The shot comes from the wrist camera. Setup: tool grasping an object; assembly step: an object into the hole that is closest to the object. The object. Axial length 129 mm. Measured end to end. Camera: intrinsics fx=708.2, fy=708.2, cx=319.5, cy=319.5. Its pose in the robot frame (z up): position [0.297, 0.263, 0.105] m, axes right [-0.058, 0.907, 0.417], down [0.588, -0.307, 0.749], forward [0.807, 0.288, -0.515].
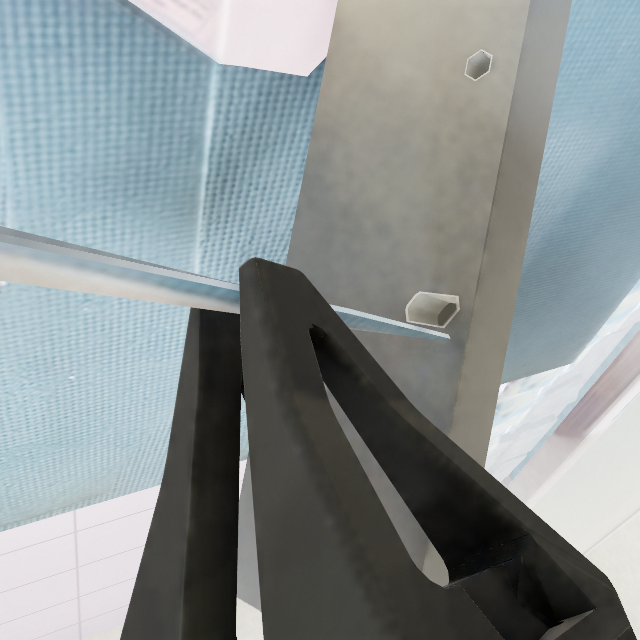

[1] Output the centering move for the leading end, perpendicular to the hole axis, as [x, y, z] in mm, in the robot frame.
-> [-1.0, 0.8, -9.4]
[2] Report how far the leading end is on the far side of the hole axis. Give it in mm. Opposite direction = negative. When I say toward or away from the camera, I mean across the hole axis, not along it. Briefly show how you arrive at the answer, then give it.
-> Leading end at (435, 335), hole at (431, 309)
Gap along the axis ≈ 5.5 mm
Pushed straight in, it lands at (445, 338)
Its miss has a component of 21.5 px toward the camera
Scale that way ≈ 3.12 px/mm
Offset = 21.5 / 3.12 = 6.9 mm
=> -6.9
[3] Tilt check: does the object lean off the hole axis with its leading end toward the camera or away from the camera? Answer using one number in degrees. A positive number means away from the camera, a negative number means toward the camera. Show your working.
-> If it were straight, the object would be seen about 33° from end-on
It's seen about 27° from end-on
Its back end leans 33 - 27 = 6° toward the camera, so its leading end points away from the camera
=> 6
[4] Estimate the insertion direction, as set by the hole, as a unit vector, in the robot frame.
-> [0.65, 0.76, 0.00]
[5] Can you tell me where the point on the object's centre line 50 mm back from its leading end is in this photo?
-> (325, 314)
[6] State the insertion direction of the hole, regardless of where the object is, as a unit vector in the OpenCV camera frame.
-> [0.65, 0.15, 0.74]
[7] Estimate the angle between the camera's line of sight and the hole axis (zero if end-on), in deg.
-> 33°
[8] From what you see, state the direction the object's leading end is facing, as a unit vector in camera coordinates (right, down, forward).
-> [0.58, 0.11, 0.80]
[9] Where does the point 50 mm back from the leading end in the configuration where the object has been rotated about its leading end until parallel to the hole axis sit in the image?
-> (310, 304)
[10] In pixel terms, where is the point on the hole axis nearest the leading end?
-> (420, 306)
